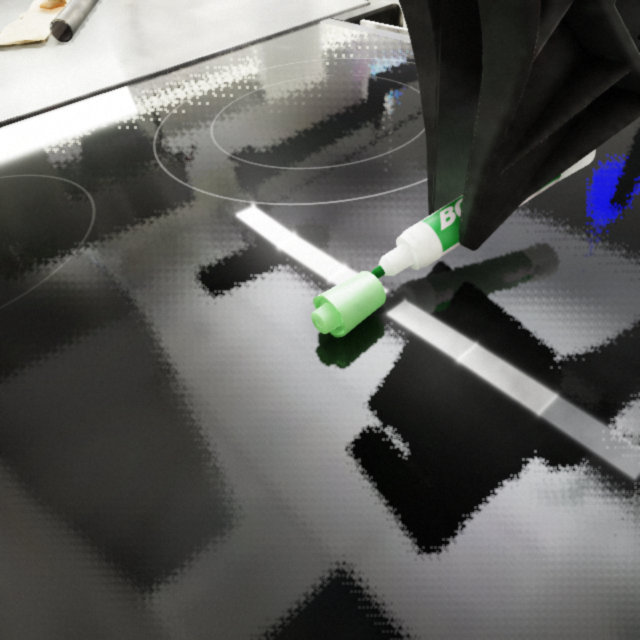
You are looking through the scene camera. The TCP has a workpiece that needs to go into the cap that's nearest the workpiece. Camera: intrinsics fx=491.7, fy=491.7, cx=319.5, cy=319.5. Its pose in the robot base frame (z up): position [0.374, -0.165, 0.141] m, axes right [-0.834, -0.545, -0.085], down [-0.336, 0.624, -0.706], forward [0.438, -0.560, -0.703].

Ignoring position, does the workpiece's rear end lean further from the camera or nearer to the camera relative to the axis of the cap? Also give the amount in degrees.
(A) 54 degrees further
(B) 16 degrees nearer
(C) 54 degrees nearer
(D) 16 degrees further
B
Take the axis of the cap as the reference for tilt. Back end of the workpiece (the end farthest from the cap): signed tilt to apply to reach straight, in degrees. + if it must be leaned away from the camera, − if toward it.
16°
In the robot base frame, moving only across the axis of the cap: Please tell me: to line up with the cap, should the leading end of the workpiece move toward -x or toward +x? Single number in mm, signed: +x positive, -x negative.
-4.8
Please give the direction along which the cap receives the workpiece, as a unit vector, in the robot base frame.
[0.29, 0.96, 0.00]
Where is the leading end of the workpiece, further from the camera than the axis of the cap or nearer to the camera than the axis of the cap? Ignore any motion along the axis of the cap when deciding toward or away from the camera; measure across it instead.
Further
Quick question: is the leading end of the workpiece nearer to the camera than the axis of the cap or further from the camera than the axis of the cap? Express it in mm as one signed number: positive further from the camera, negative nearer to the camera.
3.1
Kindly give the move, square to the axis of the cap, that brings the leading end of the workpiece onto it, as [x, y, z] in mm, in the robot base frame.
[-4.8, 1.4, -0.2]
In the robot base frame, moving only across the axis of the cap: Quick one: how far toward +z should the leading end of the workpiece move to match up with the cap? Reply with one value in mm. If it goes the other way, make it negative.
-0.2
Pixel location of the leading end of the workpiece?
(369, 277)
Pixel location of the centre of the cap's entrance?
(371, 288)
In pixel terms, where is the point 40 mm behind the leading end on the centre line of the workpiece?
(447, 228)
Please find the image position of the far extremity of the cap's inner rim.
(364, 293)
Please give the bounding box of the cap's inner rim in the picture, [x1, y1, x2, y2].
[359, 272, 384, 303]
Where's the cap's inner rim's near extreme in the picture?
(379, 283)
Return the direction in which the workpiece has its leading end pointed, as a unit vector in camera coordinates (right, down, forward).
[-0.83, 0.53, -0.15]
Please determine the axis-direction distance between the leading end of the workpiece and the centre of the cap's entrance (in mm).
3.9 mm
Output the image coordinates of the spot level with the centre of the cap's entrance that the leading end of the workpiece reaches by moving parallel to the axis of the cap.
(363, 282)
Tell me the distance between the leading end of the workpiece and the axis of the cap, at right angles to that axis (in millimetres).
5.0 mm
